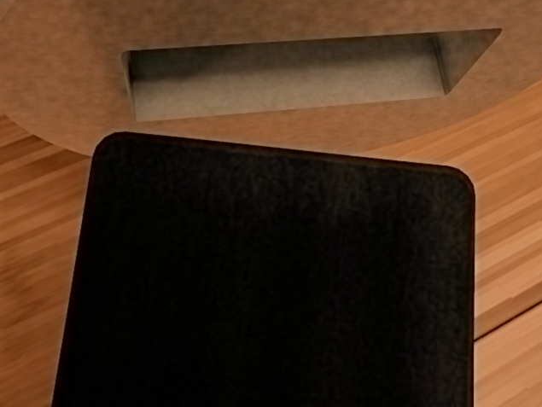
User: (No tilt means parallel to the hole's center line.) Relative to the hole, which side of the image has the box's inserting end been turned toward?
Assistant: Right
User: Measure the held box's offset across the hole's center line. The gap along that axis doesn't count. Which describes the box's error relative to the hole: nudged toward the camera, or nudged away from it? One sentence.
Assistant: It's nudged away from the camera.
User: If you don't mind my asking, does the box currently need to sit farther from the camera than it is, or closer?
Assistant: closer
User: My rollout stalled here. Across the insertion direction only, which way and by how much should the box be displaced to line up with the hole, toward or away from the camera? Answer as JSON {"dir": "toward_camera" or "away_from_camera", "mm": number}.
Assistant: {"dir": "toward_camera", "mm": 4.3}
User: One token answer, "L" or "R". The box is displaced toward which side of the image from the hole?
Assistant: L
